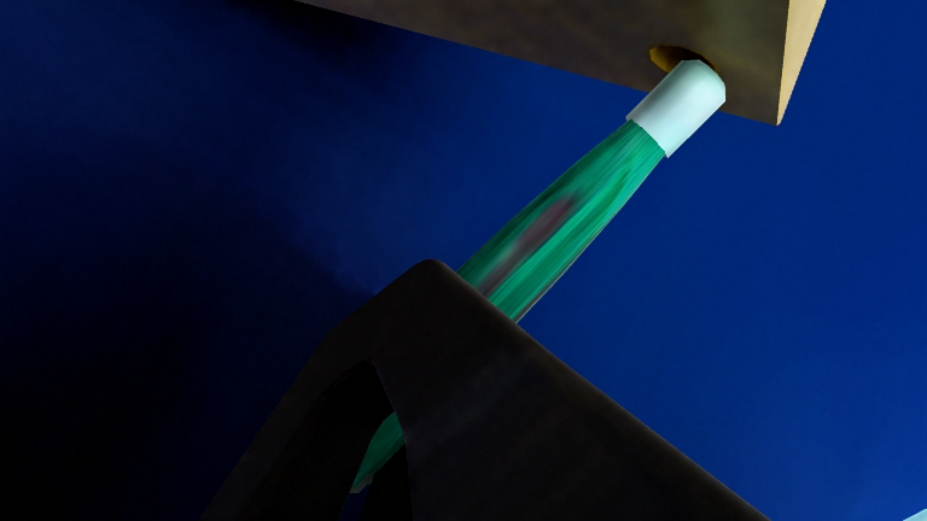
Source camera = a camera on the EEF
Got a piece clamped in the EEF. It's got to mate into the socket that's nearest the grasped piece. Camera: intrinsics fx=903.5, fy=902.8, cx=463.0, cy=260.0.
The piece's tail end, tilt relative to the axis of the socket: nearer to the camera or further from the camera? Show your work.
If it were straight, the piece would be seen about 66° from end-on
It's seen about 77° from end-on
Its tail end leans 77 - 66 = 11° further from the camera, so its leading end points nearer to the camera
Answer: further
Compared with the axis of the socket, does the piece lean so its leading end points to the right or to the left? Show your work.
Leading end at (711, 72)
20 mm back along its center line: (556, 226)
If it were straight, that would be at (634, 271)
The difference has a component of 89.9 px to the left
At about 11.02 px/mm, that's 89.9 / 11.02 = 8.2 mm
Its tail end leans asin(8.2 / 20) = 24° that way, so its leading end points to the right
Answer: right
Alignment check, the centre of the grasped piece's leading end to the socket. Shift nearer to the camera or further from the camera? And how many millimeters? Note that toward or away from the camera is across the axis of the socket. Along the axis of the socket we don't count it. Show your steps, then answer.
Leading end at (711, 72), socket at (682, 63)
Gap along the axis ≈ 1.9 mm
Pushed straight in, it lands at (718, 54)
Its miss has a component of 20.2 px nearer to the camera
Scale that way ≈ 4.64 px/mm
Offset = 20.2 / 4.64 = 4.4 mm
Answer: further, 4.4 mm
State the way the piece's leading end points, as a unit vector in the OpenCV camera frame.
[0.70, -0.70, -0.10]
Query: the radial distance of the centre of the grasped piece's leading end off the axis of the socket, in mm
5.2 mm
